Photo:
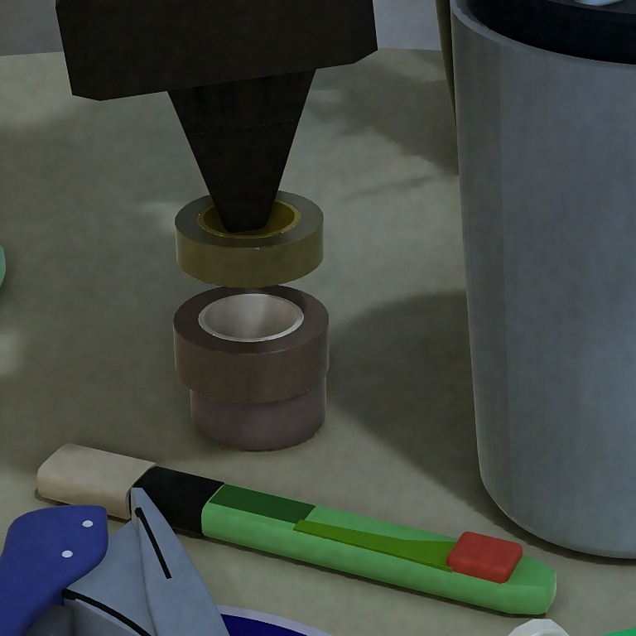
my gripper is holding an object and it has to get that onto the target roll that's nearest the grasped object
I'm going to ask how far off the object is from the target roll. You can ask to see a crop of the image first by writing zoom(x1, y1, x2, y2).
zoom(100, 150, 380, 430)
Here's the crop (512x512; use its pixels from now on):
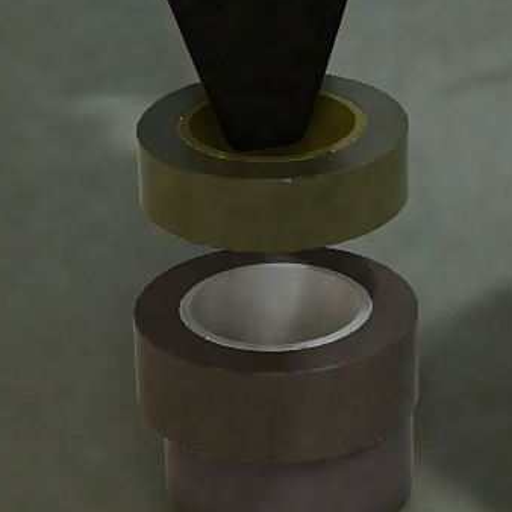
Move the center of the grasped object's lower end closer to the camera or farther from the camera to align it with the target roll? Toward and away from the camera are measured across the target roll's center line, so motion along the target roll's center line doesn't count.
farther
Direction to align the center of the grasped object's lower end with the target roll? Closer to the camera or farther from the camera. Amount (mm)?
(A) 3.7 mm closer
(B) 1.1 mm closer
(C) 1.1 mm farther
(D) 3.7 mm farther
D
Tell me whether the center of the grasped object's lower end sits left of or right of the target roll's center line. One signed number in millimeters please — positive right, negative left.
+0.4
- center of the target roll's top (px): [275, 305]
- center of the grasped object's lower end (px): [275, 195]
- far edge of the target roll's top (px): [273, 242]
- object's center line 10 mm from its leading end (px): [272, 129]
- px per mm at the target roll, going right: 6.9
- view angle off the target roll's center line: 62.9°
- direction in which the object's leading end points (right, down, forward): [0.02, 0.89, 0.45]
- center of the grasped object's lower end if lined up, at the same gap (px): [272, 183]
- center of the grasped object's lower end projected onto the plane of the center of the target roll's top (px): [278, 316]
